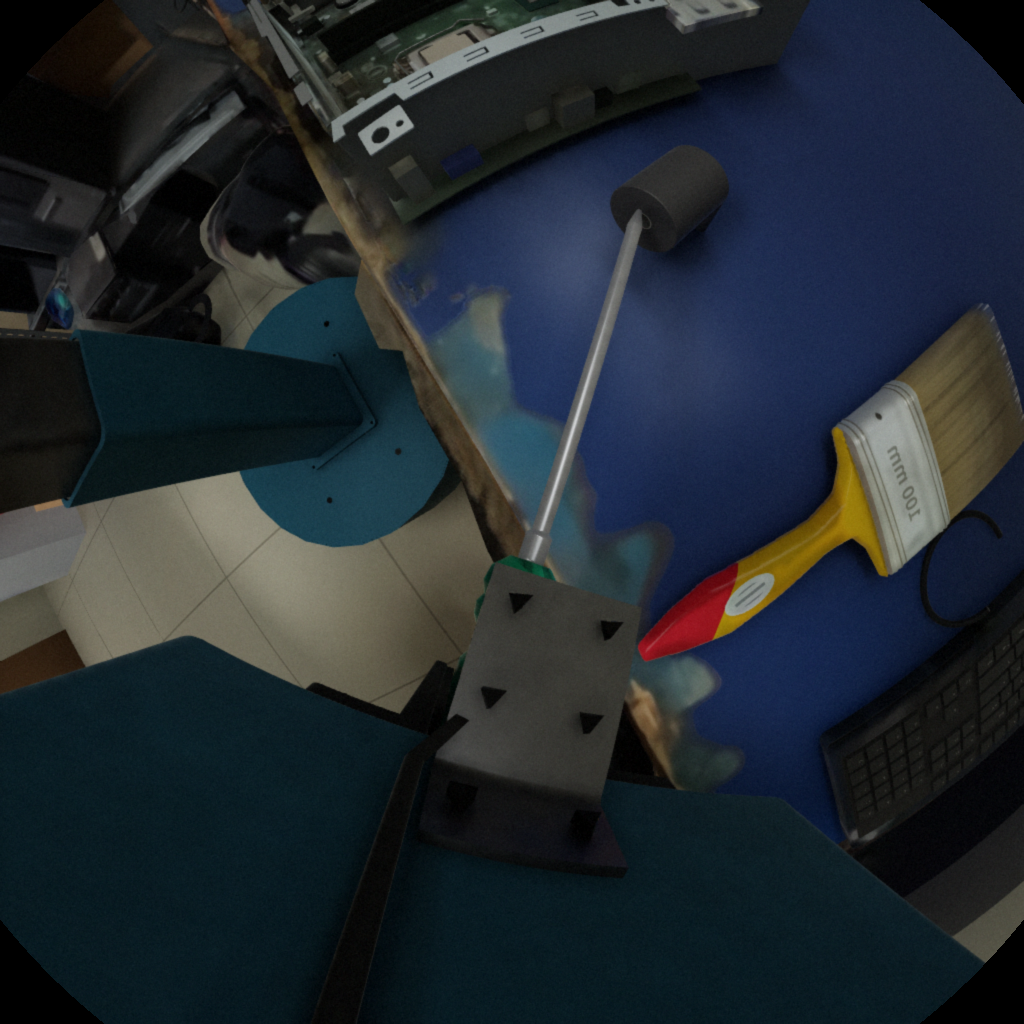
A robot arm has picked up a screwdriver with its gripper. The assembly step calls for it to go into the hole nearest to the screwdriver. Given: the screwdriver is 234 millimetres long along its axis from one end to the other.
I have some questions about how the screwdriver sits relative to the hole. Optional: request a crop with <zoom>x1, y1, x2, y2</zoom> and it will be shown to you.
<zoom>560, 160, 660, 260</zoom>
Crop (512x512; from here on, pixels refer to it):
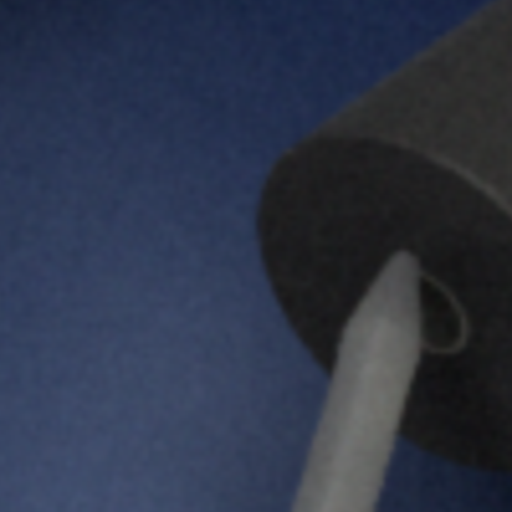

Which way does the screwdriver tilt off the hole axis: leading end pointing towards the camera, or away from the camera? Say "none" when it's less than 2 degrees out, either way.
away

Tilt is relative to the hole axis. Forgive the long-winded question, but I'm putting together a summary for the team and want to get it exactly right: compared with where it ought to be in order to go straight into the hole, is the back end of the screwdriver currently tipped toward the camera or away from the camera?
Toward

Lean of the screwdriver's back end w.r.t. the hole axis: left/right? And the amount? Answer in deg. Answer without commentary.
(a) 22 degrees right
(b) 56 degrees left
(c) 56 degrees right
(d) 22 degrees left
a

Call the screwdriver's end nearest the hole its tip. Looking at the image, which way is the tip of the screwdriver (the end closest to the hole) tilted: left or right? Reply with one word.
left

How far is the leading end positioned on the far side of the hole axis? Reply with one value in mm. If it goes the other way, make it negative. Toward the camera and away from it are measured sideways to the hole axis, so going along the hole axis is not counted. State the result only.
-6.6

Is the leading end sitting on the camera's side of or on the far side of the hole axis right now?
camera's side
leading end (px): [406, 257]
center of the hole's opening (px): [421, 308]
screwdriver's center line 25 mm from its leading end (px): [344, 463]
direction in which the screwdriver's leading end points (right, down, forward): [0.32, -0.94, 0.06]
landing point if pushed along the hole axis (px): [423, 243]
